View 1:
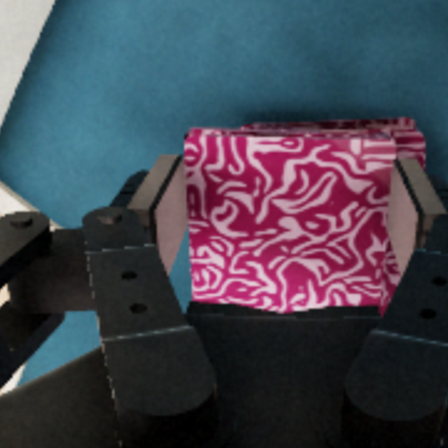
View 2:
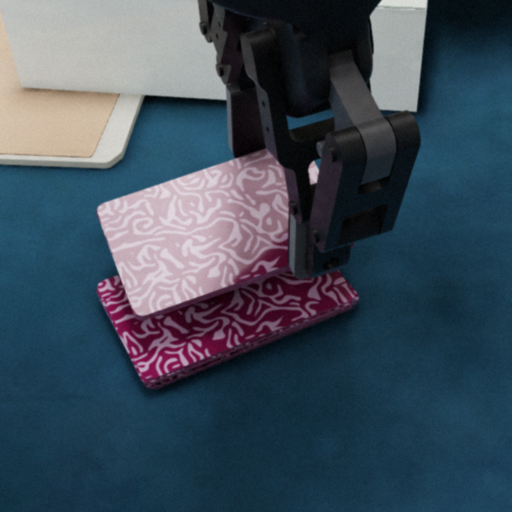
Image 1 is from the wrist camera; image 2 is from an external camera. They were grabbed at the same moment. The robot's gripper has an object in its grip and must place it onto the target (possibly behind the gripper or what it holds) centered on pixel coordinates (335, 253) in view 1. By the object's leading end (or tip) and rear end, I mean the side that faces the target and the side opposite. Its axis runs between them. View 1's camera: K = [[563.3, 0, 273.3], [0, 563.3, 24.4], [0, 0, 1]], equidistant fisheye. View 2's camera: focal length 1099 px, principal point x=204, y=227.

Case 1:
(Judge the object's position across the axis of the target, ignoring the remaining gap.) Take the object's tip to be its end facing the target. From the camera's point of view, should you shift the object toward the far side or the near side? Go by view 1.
The far side

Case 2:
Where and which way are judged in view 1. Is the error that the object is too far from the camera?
No

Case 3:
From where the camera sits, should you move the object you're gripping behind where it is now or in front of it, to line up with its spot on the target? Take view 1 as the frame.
Behind

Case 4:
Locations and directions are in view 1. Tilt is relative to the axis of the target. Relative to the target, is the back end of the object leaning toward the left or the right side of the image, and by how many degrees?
Toward the right side, 10 degrees

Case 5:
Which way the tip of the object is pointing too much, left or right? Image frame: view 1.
It points too much to the left.

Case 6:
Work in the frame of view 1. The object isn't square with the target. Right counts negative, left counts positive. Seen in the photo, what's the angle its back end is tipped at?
-10°

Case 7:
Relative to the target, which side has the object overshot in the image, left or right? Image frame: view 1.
Left

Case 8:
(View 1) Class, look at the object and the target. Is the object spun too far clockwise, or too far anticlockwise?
clockwise
